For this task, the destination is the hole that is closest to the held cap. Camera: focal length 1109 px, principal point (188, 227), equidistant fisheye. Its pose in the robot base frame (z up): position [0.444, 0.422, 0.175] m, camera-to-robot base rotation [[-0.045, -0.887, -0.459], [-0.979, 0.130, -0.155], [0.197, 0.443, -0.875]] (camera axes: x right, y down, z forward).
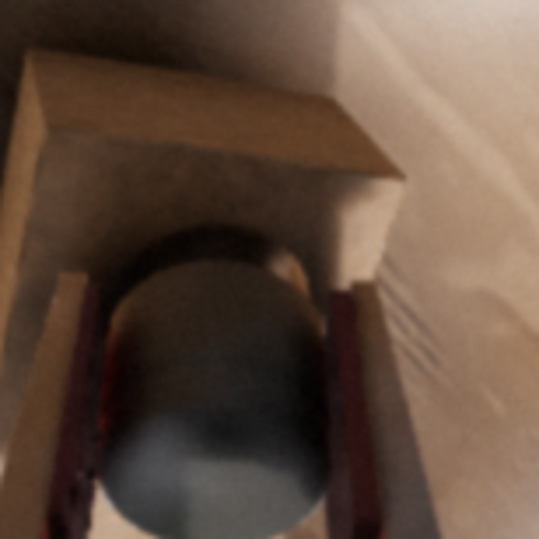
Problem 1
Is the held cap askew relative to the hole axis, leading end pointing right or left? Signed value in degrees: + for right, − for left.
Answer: 16
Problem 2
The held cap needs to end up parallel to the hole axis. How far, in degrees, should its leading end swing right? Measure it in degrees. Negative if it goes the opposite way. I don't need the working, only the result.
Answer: -16
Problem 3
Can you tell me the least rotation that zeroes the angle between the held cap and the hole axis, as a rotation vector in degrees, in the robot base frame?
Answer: [14, 9, 0]
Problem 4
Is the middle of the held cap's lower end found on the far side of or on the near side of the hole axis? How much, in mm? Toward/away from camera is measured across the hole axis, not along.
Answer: Near side, 0.2 mm
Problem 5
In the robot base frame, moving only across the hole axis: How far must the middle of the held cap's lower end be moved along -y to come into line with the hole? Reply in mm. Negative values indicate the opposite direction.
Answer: 0.1
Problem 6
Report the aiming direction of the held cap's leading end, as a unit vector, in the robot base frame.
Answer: [0.16, -0.23, -0.96]
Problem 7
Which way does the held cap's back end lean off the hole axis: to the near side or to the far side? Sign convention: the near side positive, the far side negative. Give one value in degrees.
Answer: -5
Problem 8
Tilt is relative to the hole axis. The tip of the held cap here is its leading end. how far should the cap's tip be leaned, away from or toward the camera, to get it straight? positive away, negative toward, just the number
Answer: +5°
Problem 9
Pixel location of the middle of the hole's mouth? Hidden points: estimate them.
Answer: (207, 319)
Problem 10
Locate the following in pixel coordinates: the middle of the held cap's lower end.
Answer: (216, 344)
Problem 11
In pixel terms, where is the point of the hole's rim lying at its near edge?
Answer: (171, 232)
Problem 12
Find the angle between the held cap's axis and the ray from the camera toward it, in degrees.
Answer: 43°
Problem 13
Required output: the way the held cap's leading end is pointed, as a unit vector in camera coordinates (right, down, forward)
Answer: [0.03, -0.60, 0.80]
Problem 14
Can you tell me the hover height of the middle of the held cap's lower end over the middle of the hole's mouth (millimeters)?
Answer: 7.2 mm
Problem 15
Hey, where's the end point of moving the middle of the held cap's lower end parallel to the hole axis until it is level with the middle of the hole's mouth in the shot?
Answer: (206, 318)
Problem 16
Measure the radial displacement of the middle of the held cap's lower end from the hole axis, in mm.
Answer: 0.3 mm
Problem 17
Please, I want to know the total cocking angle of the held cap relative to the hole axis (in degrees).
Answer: 17°
